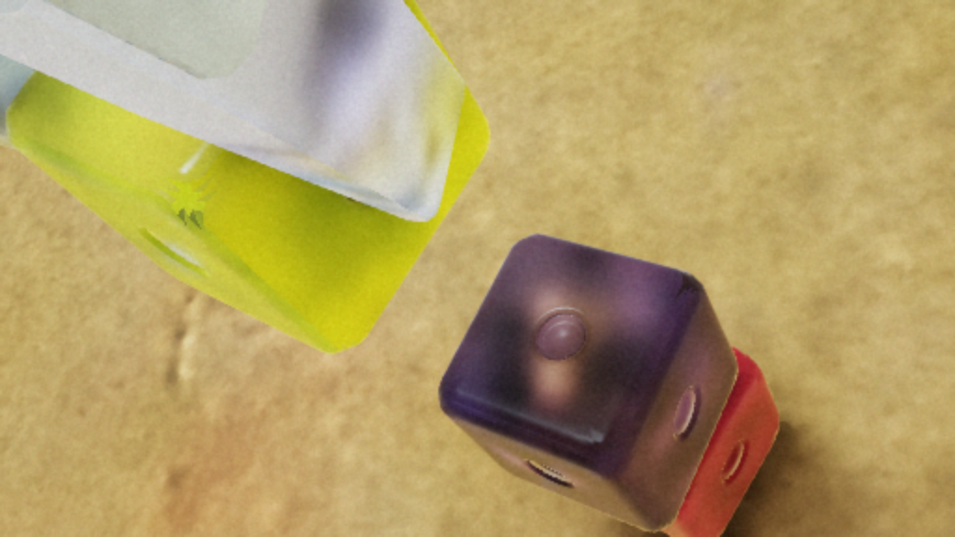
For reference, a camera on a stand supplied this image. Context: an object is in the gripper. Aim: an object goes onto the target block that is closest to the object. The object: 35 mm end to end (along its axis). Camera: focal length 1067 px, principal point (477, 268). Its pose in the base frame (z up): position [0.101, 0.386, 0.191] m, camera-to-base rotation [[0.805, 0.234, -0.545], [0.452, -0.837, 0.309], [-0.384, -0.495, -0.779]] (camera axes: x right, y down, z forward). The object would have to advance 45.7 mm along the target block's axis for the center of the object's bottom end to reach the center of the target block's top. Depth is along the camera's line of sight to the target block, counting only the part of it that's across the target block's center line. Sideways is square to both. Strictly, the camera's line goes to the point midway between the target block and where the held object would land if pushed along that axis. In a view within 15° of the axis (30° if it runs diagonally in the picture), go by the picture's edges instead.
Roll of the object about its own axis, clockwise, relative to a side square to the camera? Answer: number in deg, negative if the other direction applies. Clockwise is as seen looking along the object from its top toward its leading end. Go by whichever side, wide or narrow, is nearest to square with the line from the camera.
-20
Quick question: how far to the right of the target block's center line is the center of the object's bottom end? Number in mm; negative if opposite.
-13.9
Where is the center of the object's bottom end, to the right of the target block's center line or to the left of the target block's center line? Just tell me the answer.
Left
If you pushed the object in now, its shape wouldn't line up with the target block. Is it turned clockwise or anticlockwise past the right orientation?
It's turned clockwise past it.
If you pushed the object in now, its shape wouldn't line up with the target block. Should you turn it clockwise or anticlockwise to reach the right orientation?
Turn it anticlockwise.
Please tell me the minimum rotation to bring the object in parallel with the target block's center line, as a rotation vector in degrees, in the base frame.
[0, -1, 0]
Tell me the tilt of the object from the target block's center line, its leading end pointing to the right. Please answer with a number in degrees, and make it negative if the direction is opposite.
-1
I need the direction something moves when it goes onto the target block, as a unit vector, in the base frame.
[0.00, 0.00, -1.00]
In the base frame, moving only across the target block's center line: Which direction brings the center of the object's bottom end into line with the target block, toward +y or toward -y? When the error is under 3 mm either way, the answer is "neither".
+y
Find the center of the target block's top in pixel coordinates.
(559, 335)
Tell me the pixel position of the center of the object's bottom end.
(333, 211)
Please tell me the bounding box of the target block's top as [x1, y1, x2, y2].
[427, 225, 698, 466]
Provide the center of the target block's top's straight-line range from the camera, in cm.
17.2 cm
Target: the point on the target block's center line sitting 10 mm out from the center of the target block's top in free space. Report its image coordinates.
(538, 306)
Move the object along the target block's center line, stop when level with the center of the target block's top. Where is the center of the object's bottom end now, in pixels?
(470, 360)
